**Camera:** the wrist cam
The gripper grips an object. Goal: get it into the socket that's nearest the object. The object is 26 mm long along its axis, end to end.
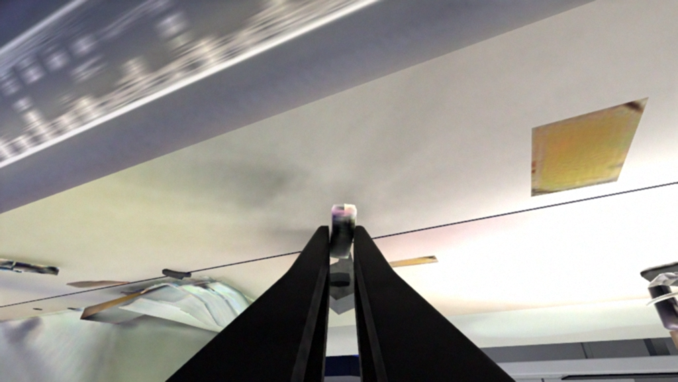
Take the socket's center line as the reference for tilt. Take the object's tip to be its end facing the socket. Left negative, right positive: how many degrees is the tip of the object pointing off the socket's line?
-6°

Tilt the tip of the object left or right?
Right

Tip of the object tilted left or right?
Left

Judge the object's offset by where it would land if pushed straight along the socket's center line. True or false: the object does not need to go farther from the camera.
True

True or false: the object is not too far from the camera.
False

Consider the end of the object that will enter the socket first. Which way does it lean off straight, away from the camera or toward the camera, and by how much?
Toward the camera, 8°

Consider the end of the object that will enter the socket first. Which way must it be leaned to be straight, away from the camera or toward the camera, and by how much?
Away from the camera, 8°

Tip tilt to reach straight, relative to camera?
8° away from the camera.

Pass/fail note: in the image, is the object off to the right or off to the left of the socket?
Off to the right

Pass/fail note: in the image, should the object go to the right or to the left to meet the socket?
To the left

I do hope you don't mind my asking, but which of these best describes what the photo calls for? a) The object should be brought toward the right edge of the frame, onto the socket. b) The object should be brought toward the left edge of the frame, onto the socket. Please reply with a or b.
b
